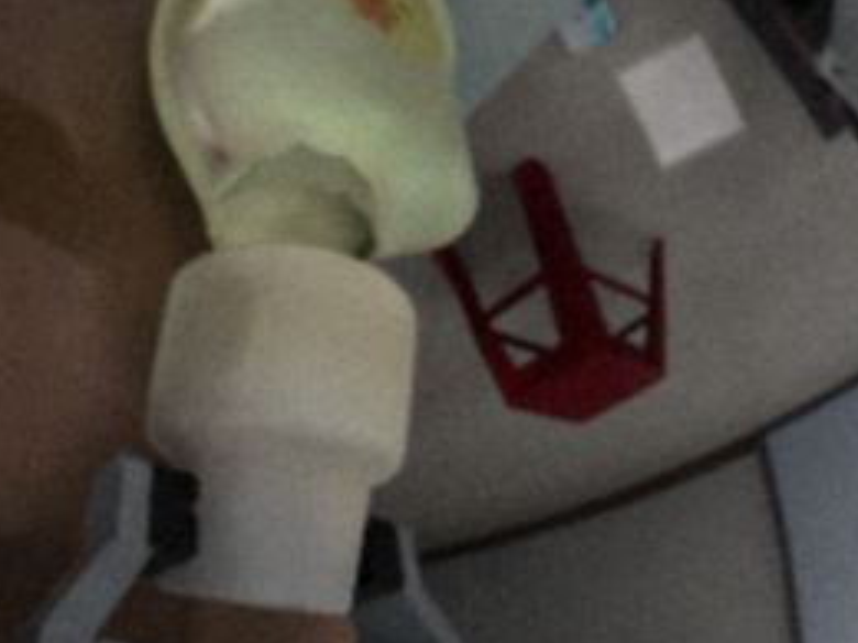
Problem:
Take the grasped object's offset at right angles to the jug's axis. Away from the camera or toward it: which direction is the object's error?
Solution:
Toward the camera.
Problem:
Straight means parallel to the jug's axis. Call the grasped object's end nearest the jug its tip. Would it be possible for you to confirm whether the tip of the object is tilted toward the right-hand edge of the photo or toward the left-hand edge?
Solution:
It is tilted toward the right-hand edge.
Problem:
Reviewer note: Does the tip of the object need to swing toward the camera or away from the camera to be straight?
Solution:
The tip needs to swing 6° away from the camera.
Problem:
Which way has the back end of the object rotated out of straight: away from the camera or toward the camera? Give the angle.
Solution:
Away from the camera, 6°
